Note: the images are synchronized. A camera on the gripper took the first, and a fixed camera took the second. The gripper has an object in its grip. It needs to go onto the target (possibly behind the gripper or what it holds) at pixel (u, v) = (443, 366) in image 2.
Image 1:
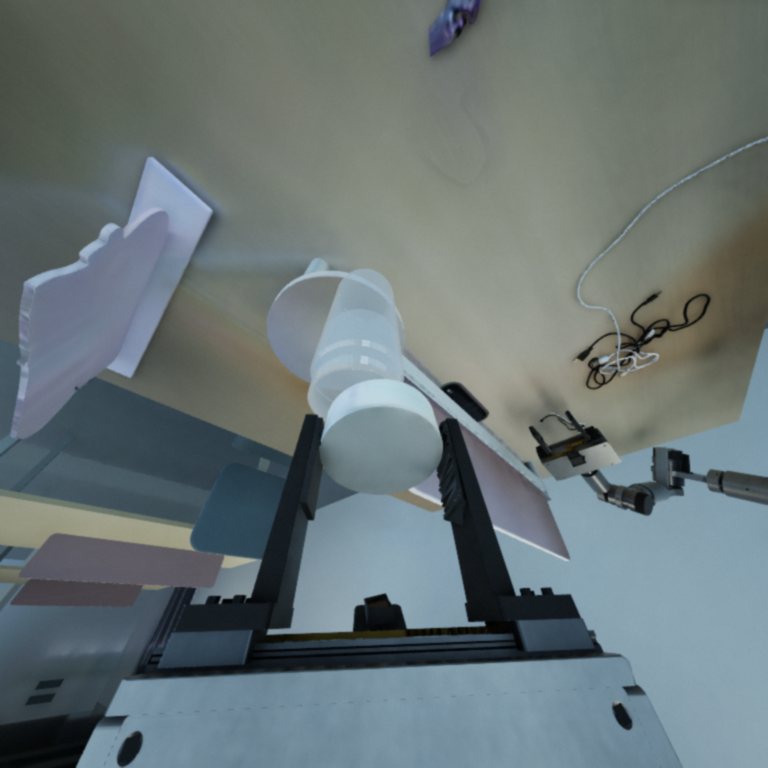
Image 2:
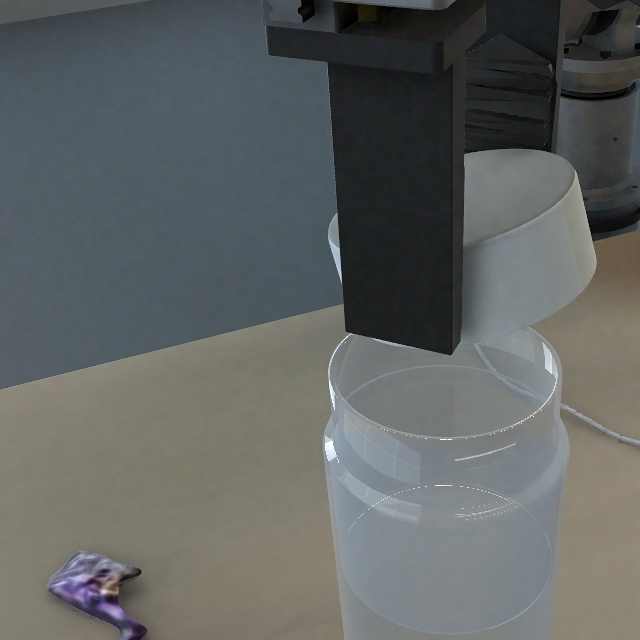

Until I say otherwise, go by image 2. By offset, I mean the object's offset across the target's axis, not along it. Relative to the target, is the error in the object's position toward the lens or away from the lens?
Away from the lens
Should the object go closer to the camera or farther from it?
Closer
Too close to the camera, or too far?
Too far.
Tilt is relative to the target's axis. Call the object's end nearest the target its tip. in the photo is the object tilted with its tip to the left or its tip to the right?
right
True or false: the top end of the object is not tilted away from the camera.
False
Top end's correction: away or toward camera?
toward
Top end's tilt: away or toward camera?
away
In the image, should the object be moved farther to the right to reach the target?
No
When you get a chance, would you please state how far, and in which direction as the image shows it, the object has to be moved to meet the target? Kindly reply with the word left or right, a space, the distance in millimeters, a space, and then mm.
left 7.2 mm
